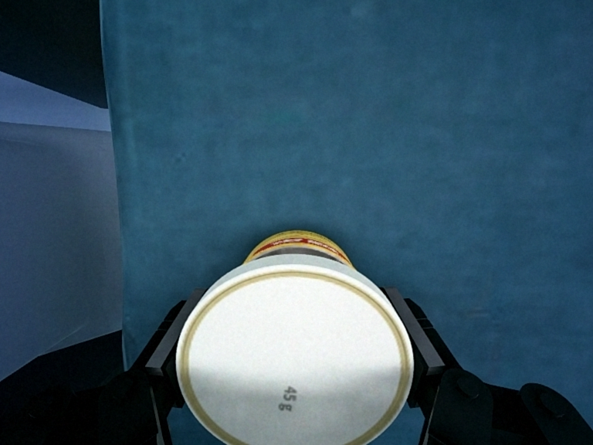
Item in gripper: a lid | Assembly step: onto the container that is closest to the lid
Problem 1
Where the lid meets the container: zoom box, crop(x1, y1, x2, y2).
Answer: crop(130, 135, 440, 445)
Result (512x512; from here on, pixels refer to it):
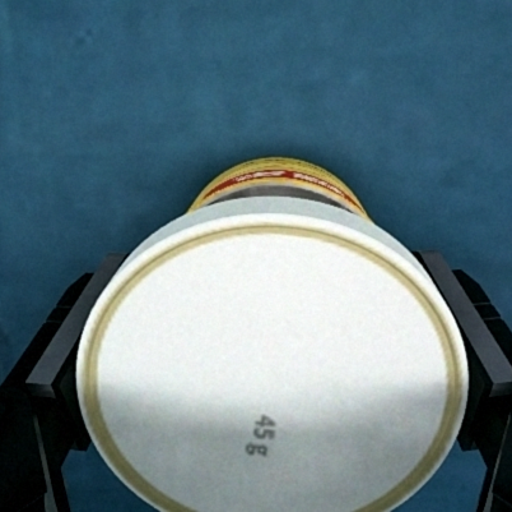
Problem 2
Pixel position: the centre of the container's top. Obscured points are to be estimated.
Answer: (275, 303)
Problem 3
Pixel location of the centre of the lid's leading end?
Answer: (271, 363)
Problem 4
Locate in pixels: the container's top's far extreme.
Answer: (271, 417)
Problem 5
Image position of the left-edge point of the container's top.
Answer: (147, 298)
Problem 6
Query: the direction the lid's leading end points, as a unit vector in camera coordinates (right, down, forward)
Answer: [0.02, -0.24, 0.97]
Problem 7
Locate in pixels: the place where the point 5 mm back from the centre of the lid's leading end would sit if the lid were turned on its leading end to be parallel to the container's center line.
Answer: (271, 379)
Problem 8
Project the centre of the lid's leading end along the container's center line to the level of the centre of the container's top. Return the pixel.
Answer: (274, 291)
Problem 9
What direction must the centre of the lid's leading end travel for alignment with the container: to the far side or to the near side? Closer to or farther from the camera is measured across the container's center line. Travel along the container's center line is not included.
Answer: far side
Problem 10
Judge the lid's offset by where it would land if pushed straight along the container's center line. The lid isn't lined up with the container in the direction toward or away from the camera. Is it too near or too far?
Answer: Too near
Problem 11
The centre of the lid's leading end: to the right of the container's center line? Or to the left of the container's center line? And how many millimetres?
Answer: 0.3 mm left
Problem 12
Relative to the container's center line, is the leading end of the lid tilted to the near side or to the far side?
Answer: near side
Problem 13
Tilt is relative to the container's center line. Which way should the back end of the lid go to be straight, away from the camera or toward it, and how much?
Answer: Toward the camera, 5.2 degrees.
